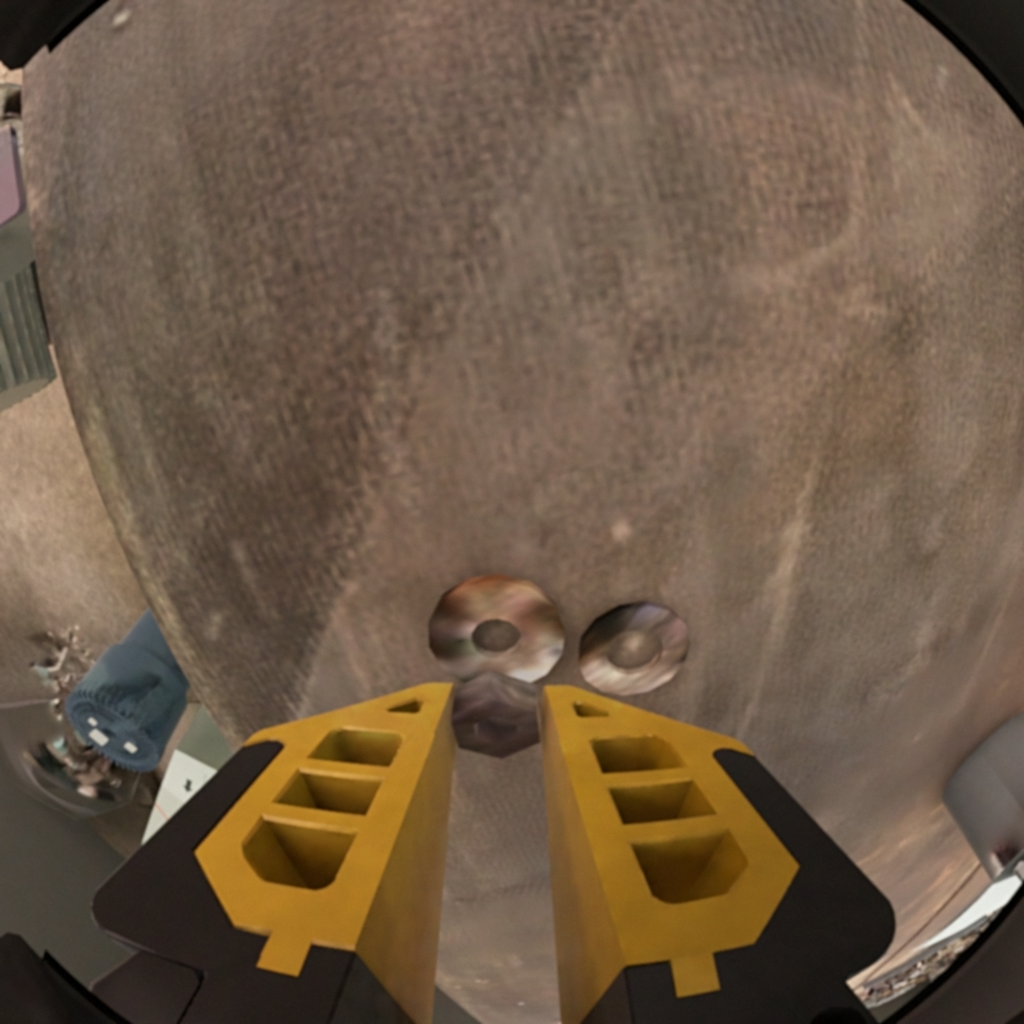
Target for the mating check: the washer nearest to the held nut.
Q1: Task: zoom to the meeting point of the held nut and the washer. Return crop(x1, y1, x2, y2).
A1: crop(390, 500, 660, 770)
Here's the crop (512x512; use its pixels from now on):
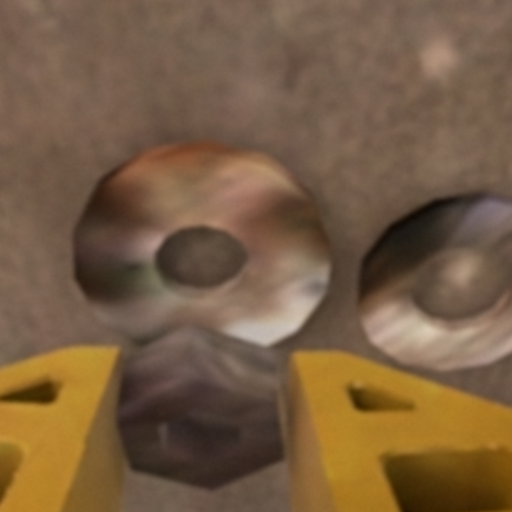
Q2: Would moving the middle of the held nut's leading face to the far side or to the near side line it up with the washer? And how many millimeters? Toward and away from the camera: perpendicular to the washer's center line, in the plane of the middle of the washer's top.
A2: 0.4 mm to the near side
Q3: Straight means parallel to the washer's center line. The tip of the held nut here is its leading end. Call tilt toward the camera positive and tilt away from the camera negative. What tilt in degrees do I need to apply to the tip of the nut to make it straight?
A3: -5°
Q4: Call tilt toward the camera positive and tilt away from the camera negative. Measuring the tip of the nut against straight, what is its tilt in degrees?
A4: +5°
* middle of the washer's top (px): [201, 263]
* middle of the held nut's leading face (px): [202, 384]
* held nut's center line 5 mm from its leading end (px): [201, 423]
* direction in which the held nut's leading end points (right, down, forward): [0.00, -0.47, 0.88]
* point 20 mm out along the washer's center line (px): [201, 384]
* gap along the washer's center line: 19.6 mm
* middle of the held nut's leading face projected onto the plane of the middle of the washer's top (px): [202, 266]
